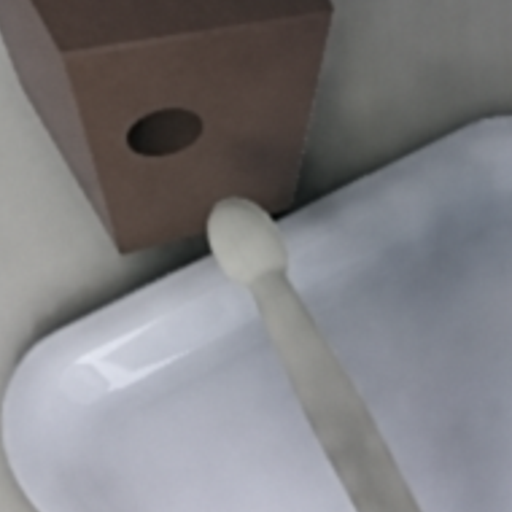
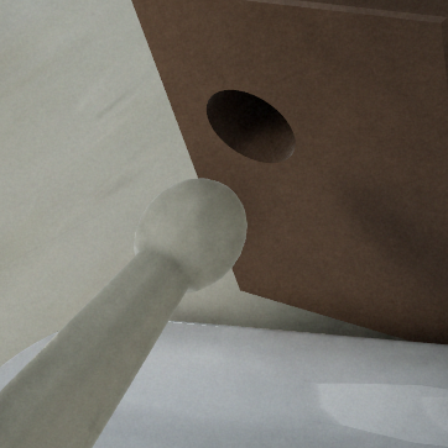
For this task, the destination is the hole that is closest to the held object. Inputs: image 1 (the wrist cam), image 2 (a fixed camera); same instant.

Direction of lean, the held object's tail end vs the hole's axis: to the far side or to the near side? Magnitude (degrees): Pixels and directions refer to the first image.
3° to the near side
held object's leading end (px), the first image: [225, 202]
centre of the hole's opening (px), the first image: [165, 133]
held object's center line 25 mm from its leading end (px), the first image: [287, 318]
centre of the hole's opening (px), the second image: [250, 127]
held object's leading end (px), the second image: [224, 192]
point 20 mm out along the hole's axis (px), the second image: [185, 217]
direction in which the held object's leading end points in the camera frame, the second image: [0.54, -0.71, 0.46]
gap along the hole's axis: 14.9 mm
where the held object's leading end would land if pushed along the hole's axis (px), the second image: [271, 125]
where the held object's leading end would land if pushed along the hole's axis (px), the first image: [185, 125]
